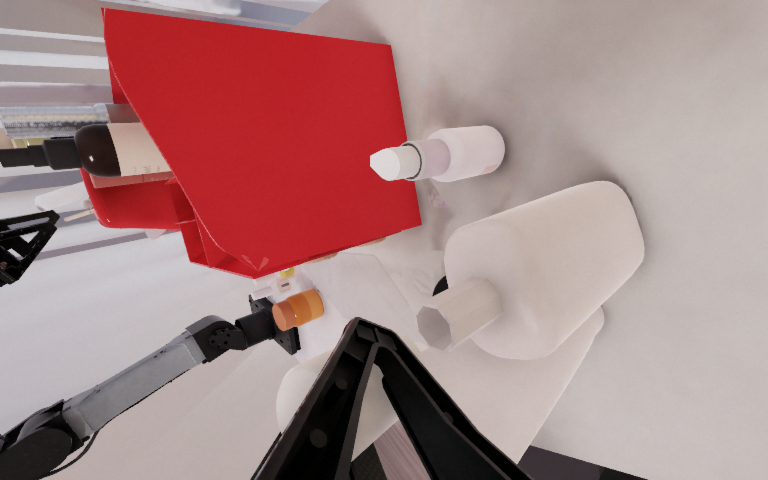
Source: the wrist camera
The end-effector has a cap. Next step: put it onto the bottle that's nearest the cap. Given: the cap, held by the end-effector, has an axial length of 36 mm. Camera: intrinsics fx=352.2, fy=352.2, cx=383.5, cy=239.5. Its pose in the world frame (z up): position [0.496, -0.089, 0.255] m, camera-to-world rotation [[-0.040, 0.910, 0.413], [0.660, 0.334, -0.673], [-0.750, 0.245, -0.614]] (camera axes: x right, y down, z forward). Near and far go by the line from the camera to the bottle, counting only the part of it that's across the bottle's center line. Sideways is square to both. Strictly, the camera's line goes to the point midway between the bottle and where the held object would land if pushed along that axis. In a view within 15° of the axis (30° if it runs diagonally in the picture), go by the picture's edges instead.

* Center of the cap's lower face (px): [389, 368]
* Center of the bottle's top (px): [433, 328]
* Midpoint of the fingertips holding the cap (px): [344, 370]
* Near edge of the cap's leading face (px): [419, 350]
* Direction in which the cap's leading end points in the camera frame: [0.52, -0.02, 0.85]
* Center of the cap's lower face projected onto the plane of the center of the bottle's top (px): [443, 334]
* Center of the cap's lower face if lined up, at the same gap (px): [379, 360]
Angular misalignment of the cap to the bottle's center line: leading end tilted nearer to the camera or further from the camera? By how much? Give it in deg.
23° further
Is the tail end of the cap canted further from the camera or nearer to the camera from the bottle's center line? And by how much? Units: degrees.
23° nearer
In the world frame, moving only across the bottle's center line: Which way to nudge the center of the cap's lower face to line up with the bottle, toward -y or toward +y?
-y
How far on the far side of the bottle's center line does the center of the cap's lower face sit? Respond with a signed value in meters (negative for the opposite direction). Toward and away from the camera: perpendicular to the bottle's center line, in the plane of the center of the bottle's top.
-0.0033
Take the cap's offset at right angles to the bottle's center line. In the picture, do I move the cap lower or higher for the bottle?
Move it higher in the picture.
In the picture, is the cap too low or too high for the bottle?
It's too low in the picture.
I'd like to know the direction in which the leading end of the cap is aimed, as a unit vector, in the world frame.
[0.31, -0.23, -0.92]
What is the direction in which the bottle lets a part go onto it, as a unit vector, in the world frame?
[0.00, 0.00, -1.00]
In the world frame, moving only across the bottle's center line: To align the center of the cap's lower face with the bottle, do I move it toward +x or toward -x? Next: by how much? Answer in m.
0.0005 m +x
